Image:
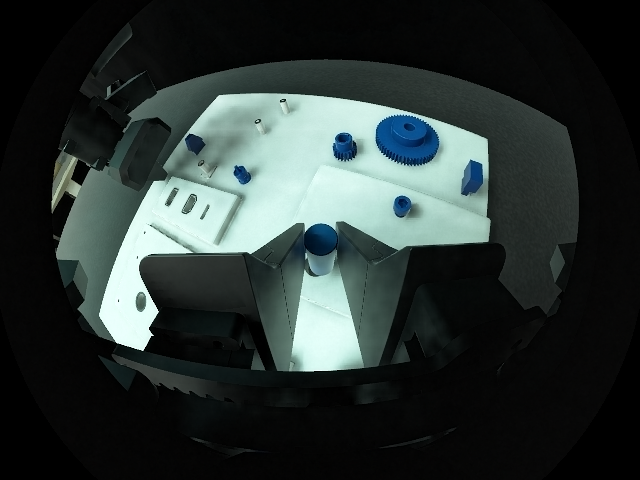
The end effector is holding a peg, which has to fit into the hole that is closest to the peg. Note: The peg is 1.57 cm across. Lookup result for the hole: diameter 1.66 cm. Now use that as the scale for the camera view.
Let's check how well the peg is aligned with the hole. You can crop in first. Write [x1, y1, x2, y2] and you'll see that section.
[280, 230, 380, 330]
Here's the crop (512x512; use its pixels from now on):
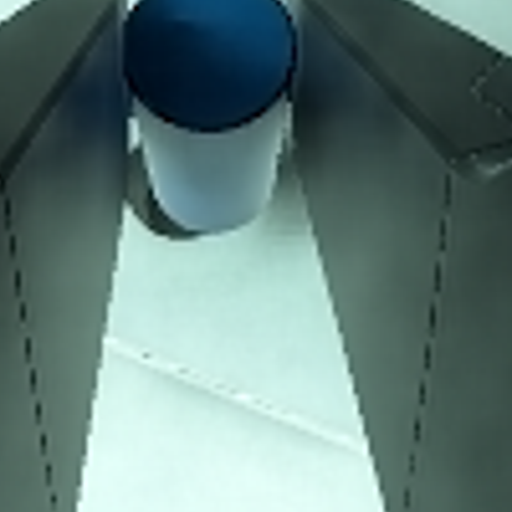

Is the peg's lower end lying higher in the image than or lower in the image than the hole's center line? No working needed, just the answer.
lower

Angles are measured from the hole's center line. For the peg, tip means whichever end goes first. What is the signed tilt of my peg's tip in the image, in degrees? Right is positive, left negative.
-9°

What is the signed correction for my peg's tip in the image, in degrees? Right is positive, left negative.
9°

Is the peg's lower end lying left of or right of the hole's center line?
right

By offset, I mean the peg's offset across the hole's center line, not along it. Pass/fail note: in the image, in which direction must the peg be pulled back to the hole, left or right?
Left

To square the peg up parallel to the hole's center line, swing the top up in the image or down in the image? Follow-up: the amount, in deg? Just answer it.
0°

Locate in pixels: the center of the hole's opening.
(184, 178)

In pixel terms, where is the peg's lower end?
(212, 174)

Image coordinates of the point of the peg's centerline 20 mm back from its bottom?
(211, 133)

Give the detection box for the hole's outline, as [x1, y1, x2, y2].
[124, 119, 245, 239]

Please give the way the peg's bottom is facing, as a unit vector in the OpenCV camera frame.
[0.01, 0.33, 0.94]

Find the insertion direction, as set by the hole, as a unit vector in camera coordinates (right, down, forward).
[0.17, 0.32, 0.93]

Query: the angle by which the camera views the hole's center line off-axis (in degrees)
17

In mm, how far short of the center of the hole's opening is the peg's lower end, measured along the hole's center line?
7.9 mm

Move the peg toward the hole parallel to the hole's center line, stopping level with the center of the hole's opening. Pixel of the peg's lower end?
(222, 187)
